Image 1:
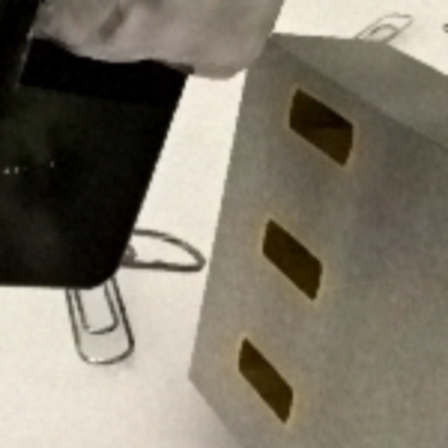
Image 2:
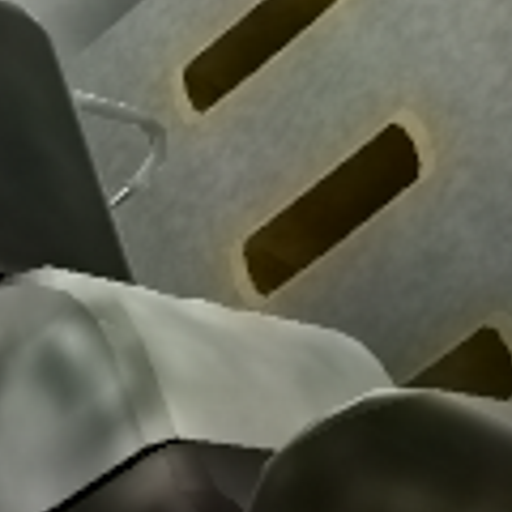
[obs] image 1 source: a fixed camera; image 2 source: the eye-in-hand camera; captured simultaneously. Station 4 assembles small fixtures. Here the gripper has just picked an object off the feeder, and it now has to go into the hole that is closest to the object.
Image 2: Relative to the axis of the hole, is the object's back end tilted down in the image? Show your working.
Leading end at x=148, y=181
10 mm back along its center line: x=31, y=150
If it were straight, that would be at x=37, y=114
The difference has a component of 32.8 px down in the image
At about 16.61 px/mm, that's 32.8 / 16.61 = 2.0 mm
Its back end leans asin(2.0 / 10) = 12° that way, so its leading end points up in the image
=> Yes
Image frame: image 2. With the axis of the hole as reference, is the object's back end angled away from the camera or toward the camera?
Toward
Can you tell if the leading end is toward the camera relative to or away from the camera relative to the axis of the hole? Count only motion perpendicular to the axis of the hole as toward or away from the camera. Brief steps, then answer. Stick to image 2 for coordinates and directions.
Image 2: leading end at x=148, y=181, hole at x=330, y=210
Image 1: leading end at x=199, y=253, hole at x=291, y=257
Let g be the gap along the axis, d the offset away from image 2's camera, and s the offset downward in image 2
s ≈ 4.5 mm
In image 2 it looks 10.6 mm out along the axis: 0.72 g + 0.69 d - 0.02 s = 10.6
In image 1 it looks -1.2 mm across the axis (down is positive): 1.0 d = -1.2
Solving: g = 16.0 mm, d = -1.2 mm
=> Toward
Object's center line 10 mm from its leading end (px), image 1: x=132, y=247
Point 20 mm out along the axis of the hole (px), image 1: x=154, y=265
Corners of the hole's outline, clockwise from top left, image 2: x=238, y=245, x=400, y=115, x=427, y=172, x=258, y=304
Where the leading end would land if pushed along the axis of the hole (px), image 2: x=304, y=272
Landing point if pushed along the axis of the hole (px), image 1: x=308, y=248
